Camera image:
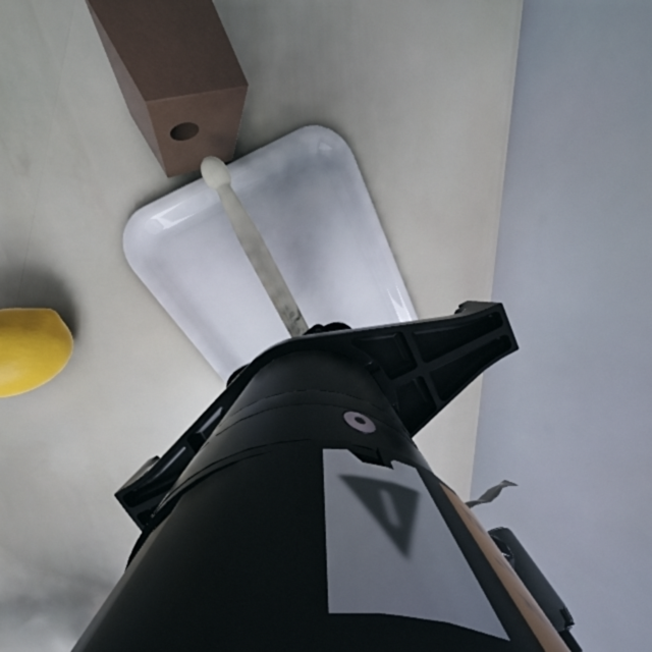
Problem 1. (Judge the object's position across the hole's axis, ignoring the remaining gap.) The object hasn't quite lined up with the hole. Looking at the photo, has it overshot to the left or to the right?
It has overshot to the right.
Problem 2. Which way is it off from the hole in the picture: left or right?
Right
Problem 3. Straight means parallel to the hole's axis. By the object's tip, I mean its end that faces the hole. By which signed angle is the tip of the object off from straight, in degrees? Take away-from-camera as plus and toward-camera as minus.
+3°
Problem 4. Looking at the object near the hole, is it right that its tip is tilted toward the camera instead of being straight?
No
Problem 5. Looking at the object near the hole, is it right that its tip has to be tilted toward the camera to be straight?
Yes
